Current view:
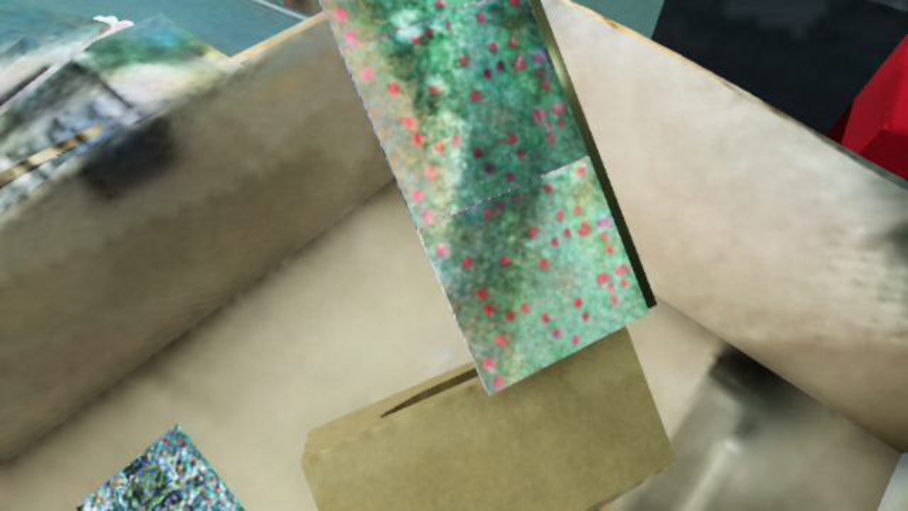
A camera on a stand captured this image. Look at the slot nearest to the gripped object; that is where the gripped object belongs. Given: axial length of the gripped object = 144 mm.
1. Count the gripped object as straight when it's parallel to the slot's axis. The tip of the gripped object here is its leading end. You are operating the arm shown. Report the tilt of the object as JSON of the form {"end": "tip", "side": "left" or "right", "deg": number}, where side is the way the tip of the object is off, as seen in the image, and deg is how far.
{"end": "tip", "side": "right", "deg": 2}

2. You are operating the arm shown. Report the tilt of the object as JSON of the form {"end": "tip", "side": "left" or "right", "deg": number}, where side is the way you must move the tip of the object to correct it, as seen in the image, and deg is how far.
{"end": "tip", "side": "left", "deg": 2}

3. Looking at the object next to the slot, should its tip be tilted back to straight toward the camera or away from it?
Its tip should be tilted back toward the camera.

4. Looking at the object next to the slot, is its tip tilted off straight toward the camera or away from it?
Its tip is tilted off away from the camera.

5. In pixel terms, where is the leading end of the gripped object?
[574, 347]

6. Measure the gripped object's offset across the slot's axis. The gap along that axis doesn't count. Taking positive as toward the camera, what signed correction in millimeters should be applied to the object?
-14.9 mm

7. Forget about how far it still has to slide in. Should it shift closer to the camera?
No

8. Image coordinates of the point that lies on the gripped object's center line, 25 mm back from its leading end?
[518, 208]

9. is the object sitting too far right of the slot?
yes

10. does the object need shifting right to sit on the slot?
no

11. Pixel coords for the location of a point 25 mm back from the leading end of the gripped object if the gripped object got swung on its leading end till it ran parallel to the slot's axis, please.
[522, 206]
